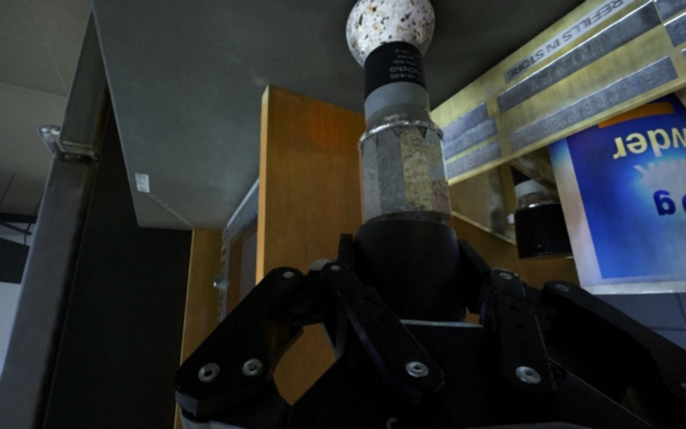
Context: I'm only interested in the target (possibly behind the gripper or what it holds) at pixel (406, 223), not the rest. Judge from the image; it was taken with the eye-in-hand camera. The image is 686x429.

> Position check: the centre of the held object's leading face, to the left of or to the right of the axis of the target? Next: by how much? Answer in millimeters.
Left, 2 mm
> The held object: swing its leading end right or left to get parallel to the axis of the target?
Left
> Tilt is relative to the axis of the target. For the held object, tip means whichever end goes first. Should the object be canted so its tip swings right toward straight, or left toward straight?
Left
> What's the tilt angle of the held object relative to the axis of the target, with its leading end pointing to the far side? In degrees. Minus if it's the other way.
0
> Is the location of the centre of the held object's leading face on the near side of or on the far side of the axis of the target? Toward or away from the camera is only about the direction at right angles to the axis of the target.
Near side
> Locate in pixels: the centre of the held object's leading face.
[403, 230]
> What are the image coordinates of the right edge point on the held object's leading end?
[454, 230]
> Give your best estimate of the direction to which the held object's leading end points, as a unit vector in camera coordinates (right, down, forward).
[0.05, -0.97, 0.25]
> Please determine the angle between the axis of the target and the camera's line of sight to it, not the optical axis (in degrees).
77°
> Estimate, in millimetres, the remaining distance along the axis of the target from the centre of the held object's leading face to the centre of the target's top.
6 mm
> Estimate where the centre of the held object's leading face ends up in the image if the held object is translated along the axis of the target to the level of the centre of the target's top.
[402, 219]
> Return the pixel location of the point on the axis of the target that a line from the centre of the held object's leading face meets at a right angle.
[407, 234]
